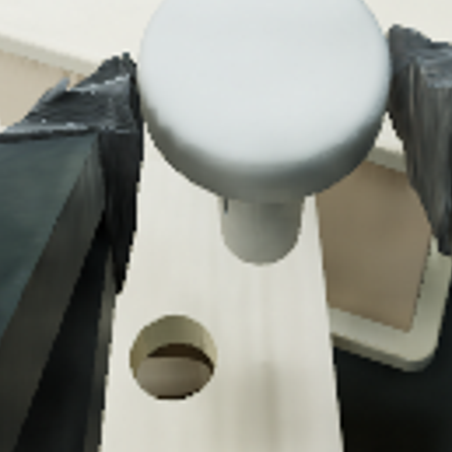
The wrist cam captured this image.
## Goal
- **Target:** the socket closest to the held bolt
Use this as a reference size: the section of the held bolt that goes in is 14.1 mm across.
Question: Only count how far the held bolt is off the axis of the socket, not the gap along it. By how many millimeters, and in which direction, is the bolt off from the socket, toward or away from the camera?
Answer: 8 mm away from the camera
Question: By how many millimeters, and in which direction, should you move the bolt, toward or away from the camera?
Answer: 8 mm toward the camera
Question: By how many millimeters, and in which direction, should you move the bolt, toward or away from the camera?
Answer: 8 mm toward the camera
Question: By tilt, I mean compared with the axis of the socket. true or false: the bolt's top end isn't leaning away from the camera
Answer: true
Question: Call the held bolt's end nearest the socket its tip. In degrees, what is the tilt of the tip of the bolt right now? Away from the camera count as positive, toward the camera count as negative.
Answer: +7°
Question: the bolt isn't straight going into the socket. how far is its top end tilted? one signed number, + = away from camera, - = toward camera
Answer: -7°
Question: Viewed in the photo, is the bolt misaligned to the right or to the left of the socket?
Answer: Right
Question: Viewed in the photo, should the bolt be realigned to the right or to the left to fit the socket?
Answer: Left
